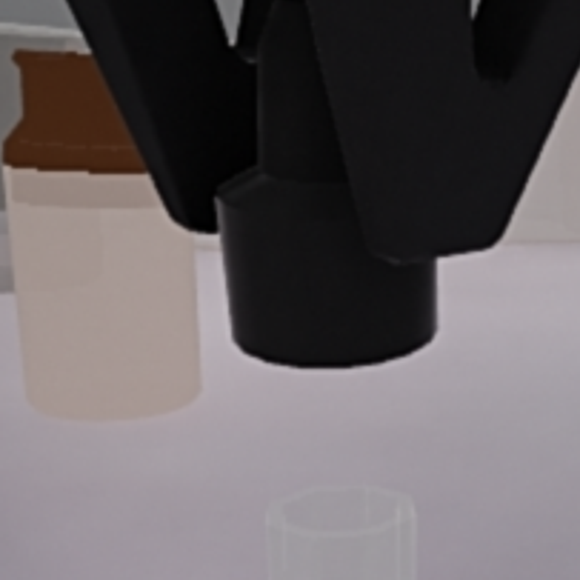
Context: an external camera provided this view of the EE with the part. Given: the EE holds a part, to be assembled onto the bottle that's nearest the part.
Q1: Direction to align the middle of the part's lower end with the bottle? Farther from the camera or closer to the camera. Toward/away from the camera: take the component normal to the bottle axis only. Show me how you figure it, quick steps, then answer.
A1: Bottom at (337, 330), bottle at (340, 508)
Gap along the axis ≈ 16.3 mm
Pushed straight on, it lands at (340, 495)
Its miss has a component of 13.4 px farther from the camera
Scale that way ≈ 3.86 px/mm
Offset = 13.4 / 3.86 = 3.5 mm
So: Closer
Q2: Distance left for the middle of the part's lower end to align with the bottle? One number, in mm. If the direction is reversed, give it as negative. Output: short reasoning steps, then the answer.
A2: Bottom at (337, 330), bottle at (340, 508)
Gap along the axis ≈ 16.3 mm
Pushed straight on, it lands at (340, 495)
Its miss has a component of 0.2 px left
Scale that way ≈ 10.91 px/mm
Offset = 0.2 / 10.91 = 0.0 mm
So: 0.0
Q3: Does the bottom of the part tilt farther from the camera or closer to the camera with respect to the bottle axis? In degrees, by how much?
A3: Farther, 9°
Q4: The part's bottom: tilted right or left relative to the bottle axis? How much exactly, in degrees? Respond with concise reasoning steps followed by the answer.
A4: Bottom at (337, 330)
20 mm back along its center line: (319, 108)
If it were straight, that would be at (334, 105)
The difference has a component of 14.2 px left
At about 12.16 px/mm, that's 14.2 / 12.16 = 1.2 mm
Its rear end leans asin(1.2 / 20) = 3° that way, so its bottom points right
So: Right, 3°
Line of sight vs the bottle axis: 68°
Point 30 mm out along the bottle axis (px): (335, 181)
